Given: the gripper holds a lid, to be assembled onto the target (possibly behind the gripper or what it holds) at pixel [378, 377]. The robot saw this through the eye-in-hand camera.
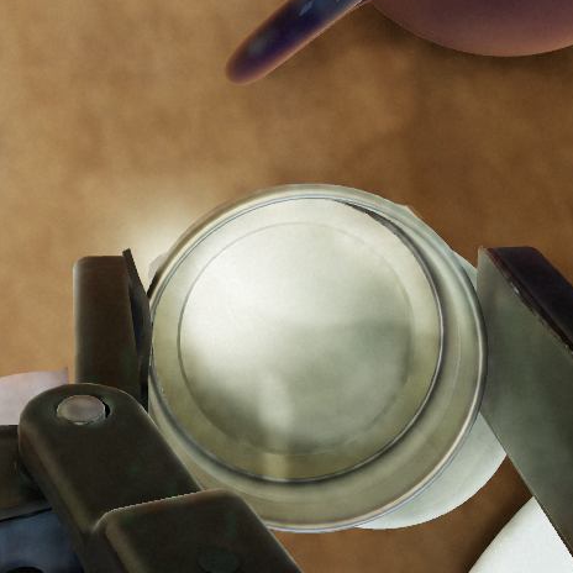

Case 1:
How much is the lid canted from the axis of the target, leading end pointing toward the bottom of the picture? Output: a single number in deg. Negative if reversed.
-11.4

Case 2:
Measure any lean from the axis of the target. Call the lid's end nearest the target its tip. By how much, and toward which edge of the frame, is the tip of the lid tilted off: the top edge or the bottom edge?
11.4° toward the top edge

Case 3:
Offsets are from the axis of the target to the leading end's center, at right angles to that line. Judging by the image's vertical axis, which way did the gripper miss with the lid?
Up

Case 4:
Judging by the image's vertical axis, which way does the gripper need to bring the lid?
Down
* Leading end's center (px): (294, 336)
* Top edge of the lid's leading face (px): (297, 182)
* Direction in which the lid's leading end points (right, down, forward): [-0.01, -0.10, 0.99]
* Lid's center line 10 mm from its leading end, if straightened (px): (308, 343)
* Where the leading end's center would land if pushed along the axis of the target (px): (286, 333)
